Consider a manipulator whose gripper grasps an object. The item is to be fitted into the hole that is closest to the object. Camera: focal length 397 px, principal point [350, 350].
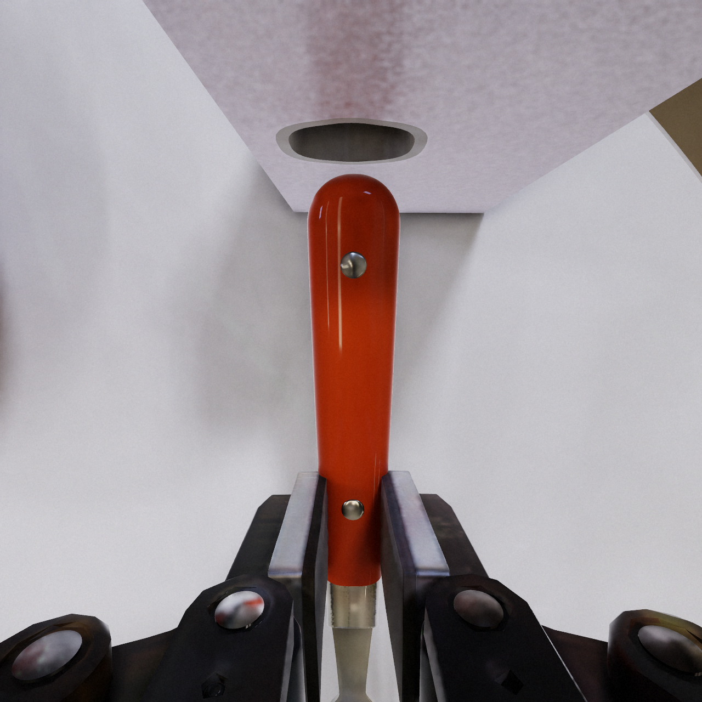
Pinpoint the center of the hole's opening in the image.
[351, 145]

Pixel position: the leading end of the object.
[353, 174]

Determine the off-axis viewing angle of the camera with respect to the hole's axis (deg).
70.8

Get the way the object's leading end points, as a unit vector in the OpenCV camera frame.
[0.00, -0.98, -0.22]

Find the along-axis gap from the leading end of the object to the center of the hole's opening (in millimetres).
5.4

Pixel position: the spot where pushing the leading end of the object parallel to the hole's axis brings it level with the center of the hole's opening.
[354, 144]

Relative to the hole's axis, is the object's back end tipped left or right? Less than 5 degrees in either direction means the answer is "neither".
neither

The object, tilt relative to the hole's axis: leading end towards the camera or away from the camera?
towards

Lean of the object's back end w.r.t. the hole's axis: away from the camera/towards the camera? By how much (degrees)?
4.4 degrees away

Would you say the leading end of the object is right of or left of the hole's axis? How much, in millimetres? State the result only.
0.5 mm right
